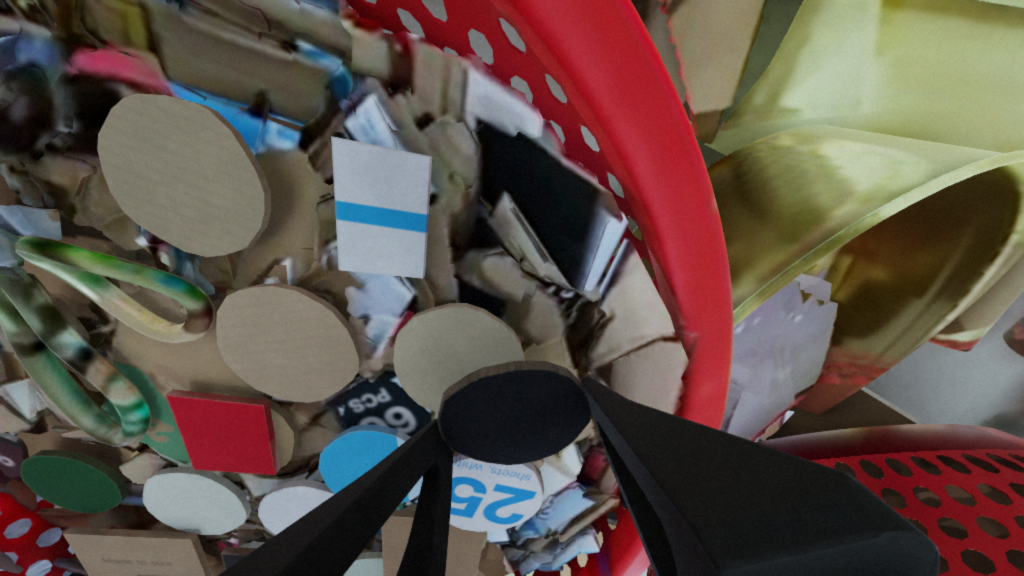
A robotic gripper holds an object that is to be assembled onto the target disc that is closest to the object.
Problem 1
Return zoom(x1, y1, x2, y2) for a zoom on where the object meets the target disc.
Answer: zoom(360, 220, 710, 570)
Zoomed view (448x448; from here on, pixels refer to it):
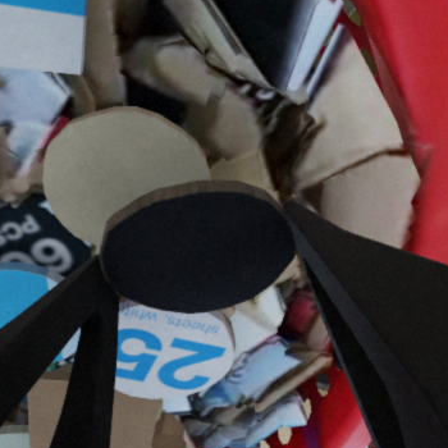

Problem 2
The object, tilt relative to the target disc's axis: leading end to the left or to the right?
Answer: left

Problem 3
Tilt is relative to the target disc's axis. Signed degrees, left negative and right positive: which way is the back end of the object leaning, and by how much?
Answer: +3.9°

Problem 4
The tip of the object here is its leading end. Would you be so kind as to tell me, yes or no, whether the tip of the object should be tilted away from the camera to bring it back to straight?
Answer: Yes

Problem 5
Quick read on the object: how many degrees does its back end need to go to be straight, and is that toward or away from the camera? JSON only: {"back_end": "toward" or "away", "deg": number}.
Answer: {"back_end": "toward", "deg": 8.3}

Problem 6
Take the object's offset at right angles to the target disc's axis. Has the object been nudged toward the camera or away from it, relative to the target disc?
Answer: Toward it

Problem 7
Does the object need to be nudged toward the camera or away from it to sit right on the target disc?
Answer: Away from it
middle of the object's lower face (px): (198, 247)
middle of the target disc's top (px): (126, 187)
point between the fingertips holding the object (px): (198, 246)
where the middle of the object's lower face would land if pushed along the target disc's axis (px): (194, 183)
